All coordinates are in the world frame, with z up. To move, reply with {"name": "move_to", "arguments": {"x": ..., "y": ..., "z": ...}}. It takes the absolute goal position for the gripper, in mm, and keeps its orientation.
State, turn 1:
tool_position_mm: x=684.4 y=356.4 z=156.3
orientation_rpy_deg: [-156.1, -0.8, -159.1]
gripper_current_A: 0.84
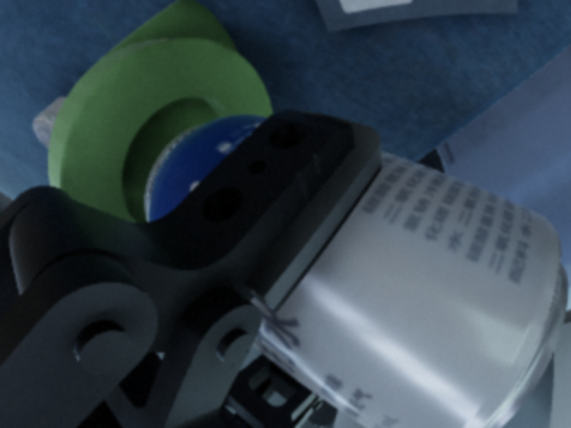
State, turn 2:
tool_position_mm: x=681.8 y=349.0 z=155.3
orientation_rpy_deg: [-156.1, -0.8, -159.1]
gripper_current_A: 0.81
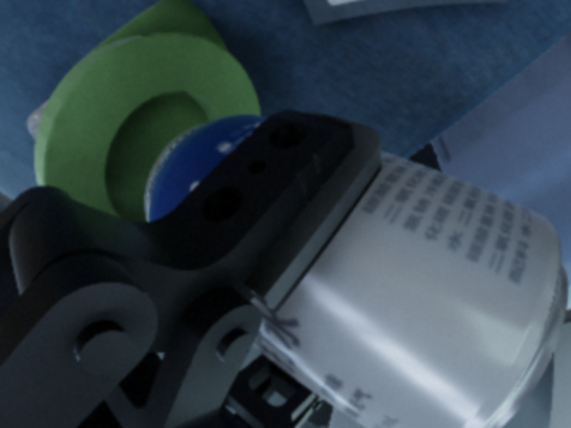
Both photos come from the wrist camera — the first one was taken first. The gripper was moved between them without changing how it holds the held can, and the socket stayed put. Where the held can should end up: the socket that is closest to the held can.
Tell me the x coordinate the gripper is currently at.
681.8
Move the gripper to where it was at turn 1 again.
{"name": "move_to", "arguments": {"x": 684.4, "y": 356.4, "z": 156.3}}
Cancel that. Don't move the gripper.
{"name": "move_to", "arguments": {"x": 681.8, "y": 349.0, "z": 155.3}}
